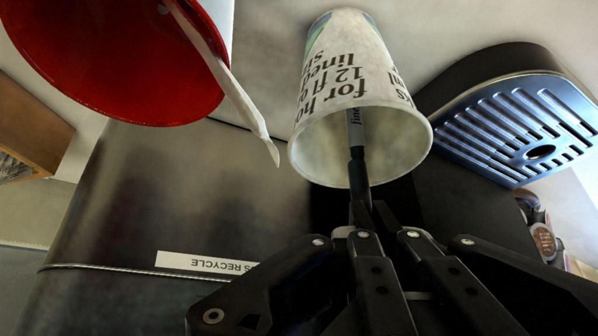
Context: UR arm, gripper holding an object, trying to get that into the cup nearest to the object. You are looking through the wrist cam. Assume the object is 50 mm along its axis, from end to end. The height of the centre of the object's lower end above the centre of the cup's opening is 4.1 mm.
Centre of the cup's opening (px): (357, 154)
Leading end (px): (356, 165)
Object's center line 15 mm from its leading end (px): (359, 183)
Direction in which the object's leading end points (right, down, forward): [0.02, -0.75, 0.66]
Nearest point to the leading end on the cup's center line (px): (358, 159)
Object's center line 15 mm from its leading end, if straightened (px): (359, 185)
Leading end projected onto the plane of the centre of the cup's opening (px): (355, 159)
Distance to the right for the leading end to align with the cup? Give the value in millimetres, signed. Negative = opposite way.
+1.8
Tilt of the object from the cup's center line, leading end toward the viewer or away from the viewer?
Away
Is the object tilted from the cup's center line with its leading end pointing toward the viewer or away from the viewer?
Away
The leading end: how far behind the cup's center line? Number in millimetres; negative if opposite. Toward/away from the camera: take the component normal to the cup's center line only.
+5.7
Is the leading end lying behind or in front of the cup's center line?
Behind
